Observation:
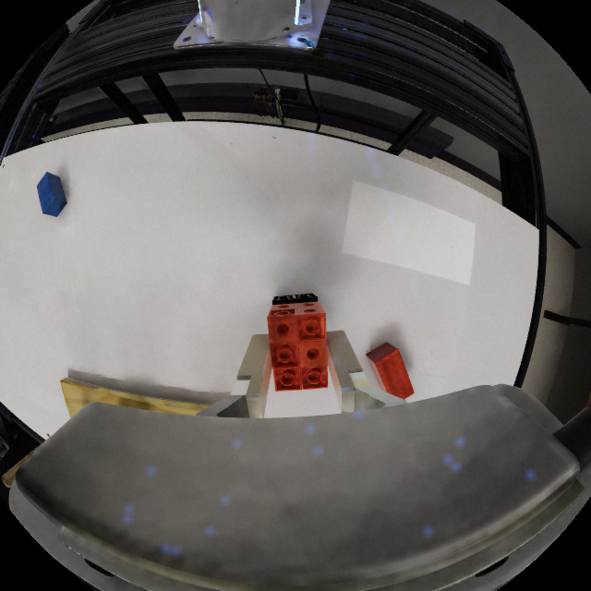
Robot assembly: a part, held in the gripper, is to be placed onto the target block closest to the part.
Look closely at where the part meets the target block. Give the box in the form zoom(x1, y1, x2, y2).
zoom(220, 270, 380, 430)
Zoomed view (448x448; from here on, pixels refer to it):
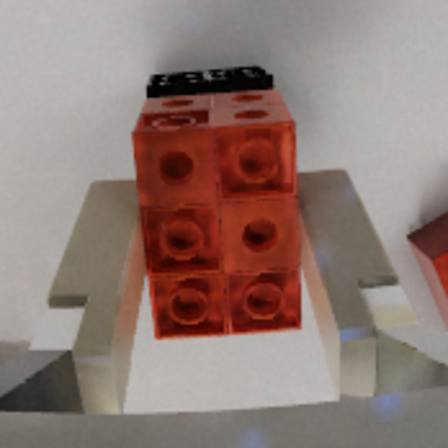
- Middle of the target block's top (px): [217, 172]
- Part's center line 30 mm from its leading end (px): [220, 225]
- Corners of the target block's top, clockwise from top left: [144, 84], [274, 72], [287, 253], [163, 266]
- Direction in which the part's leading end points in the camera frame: [-0.01, -0.17, 0.98]
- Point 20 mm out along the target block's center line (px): [222, 188]

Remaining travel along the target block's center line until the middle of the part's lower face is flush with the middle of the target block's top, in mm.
Can't tell exactly from nearly end-on: about 0 to 11 mm. A side view would settle it.
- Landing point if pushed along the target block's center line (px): [217, 182]

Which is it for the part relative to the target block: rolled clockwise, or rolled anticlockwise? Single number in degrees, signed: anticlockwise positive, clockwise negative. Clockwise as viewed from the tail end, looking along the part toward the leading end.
-1

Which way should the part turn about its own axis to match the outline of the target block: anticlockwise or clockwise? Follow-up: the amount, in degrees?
Anticlockwise, 1°

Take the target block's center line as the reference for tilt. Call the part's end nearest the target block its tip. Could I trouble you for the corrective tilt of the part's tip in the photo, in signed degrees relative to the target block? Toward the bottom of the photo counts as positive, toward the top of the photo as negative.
+6°

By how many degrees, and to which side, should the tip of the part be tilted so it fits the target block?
3° to the left

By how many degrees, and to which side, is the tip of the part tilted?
3° to the right

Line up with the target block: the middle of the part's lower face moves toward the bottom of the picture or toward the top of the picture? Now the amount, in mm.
Up, 3.2 mm
